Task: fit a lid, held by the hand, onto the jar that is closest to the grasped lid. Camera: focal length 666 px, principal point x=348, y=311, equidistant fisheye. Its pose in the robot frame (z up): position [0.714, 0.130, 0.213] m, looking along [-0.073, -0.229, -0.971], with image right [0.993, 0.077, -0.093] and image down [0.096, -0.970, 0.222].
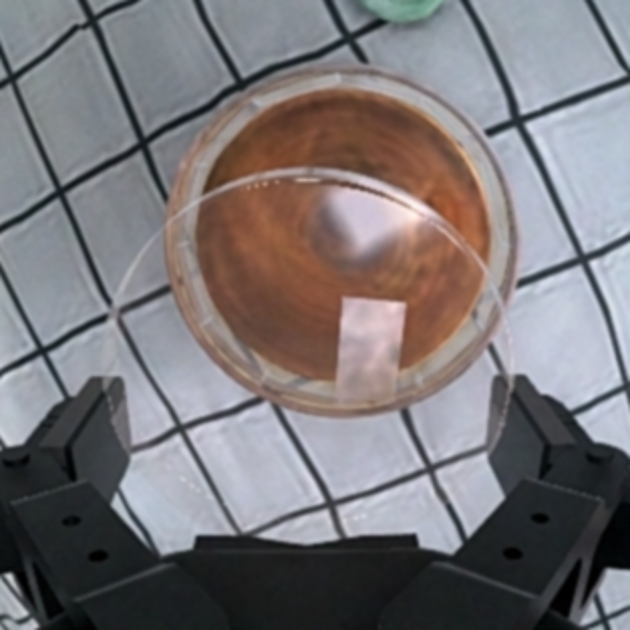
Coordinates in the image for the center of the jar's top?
x=337, y=246
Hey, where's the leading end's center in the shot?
x=308, y=366
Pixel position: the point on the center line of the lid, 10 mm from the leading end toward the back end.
x=307, y=386
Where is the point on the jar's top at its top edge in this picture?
x=337, y=60
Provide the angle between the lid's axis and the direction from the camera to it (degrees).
24.1
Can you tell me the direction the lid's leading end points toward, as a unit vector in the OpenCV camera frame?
[-0.05, -0.33, 0.94]
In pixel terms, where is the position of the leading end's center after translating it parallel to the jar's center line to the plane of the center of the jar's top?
x=315, y=350
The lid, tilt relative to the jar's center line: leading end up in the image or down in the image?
up
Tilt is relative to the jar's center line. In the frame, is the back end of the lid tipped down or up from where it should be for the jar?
down
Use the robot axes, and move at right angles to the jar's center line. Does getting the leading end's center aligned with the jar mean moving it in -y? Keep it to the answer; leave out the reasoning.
no
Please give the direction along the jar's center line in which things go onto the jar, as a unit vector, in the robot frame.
[0.00, 0.00, -1.00]
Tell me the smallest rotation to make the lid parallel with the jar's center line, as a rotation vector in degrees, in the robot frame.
[-6, -9, 0]
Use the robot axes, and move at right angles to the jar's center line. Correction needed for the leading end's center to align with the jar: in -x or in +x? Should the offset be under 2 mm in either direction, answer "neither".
+x
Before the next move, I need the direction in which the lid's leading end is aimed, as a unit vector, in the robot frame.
[-0.15, 0.10, -0.98]
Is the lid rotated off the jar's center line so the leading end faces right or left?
left
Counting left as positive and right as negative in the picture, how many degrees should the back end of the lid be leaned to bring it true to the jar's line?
8.0°
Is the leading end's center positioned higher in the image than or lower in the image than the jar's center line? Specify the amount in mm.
24.6 mm lower
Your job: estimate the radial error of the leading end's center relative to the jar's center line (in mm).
25.1
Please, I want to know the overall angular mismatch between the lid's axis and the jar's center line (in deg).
10.4
